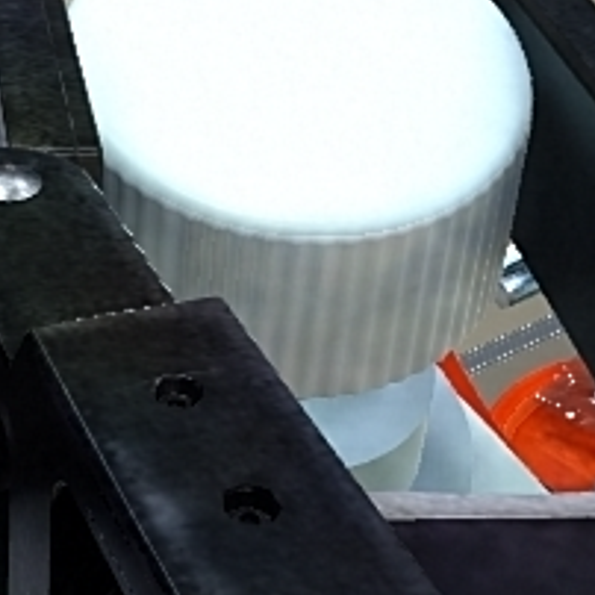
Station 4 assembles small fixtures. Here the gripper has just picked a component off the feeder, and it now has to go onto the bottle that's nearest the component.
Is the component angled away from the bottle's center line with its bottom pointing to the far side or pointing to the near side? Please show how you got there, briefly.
Bottom at [273, 214]
20 mm back along its center line: [289, 54]
If it were straight, that would be at [293, 47]
The difference has a component of 7.1 px to the near side
At about 7.6 px/mm, that's 7.1 / 7.6 = 0.9 mm
Its upper end leans asin(0.9 / 20) = 3° that way, so its bottom points to the far side
=> Far side

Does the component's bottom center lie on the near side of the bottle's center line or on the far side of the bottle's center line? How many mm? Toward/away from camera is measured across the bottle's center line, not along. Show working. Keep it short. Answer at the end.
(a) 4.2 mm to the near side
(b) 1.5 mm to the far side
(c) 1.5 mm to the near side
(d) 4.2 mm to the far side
Bottom at [273, 214], bottle at [291, 351]
Gap along the axis ≈ 22.8 mm
Pushed straight on, it lands at [254, 378]
Its miss has a component of 33.1 px to the near side
Scale that way ≈ 7.93 px/mm
Offset = 33.1 / 7.93 = 4.2 mm
=> a

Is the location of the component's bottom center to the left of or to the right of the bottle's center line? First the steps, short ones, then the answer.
Bottom at [273, 214], bottle at [291, 351]
Gap along the axis ≈ 22.8 mm
Pushed straight on, it lands at [254, 378]
Its miss has a component of 33.1 px left
Scale that way ≈ 10.36 px/mm
Offset = 33.1 / 10.36 = 3.2 mm
=> Left

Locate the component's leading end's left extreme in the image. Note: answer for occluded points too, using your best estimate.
[55, 178]

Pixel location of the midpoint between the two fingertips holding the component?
[254, 56]

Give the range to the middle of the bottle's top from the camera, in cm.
19.4 cm
